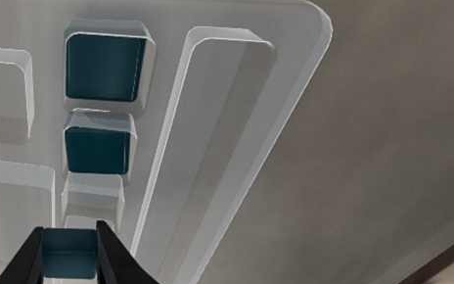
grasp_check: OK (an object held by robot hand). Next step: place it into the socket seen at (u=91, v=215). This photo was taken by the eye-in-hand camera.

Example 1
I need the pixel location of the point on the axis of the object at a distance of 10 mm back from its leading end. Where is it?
[69, 267]
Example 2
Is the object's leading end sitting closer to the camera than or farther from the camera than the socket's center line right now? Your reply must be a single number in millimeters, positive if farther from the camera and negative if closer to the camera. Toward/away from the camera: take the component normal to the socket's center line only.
12.3
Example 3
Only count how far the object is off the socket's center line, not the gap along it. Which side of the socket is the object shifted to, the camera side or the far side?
The far side, 12.3 mm.
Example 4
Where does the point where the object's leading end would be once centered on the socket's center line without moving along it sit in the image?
[90, 224]
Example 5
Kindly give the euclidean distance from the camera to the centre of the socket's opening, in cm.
11.5 cm
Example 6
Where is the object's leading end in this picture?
[69, 241]
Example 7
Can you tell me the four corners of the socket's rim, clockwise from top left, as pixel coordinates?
[61, 190], [126, 198], [117, 238], [60, 230]
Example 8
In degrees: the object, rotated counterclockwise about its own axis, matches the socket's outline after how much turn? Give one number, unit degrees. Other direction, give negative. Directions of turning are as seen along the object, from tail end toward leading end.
-1.2
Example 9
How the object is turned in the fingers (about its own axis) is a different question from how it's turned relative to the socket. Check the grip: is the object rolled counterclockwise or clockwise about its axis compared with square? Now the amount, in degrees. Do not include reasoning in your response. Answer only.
0.7 degrees clockwise
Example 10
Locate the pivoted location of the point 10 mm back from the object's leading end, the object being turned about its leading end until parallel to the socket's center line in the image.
[66, 266]
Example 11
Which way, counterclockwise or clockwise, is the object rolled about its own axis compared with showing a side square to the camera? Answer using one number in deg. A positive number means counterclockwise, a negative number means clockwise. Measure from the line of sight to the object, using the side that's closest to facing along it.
-0.1
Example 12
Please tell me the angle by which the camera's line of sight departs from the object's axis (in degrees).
58.5
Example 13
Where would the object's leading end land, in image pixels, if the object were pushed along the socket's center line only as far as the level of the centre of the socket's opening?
[70, 232]
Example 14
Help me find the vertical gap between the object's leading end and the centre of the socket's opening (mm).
3.7
